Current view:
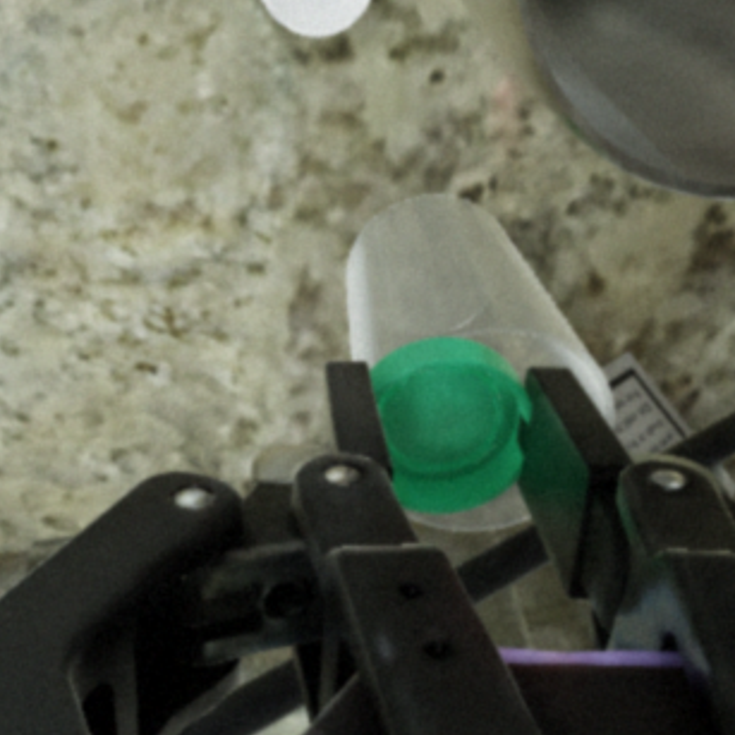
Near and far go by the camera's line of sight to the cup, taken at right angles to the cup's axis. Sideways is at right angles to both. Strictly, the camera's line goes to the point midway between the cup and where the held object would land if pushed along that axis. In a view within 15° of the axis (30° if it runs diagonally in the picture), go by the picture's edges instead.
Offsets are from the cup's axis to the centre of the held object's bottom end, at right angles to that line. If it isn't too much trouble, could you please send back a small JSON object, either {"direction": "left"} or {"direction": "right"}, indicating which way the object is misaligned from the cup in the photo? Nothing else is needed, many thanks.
{"direction": "left"}
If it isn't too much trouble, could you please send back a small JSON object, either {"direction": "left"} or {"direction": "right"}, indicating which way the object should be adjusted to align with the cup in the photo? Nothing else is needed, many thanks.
{"direction": "right"}
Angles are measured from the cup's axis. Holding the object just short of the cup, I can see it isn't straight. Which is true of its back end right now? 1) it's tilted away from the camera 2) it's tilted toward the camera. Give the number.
2
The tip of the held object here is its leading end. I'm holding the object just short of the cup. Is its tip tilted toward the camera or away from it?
Away from the camera.
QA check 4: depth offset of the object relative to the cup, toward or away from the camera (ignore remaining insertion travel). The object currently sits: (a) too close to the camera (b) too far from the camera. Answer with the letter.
a
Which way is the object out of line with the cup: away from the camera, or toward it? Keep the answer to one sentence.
It is out of line toward the camera.
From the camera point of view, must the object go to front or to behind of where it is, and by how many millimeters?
To behind, 27.9 mm
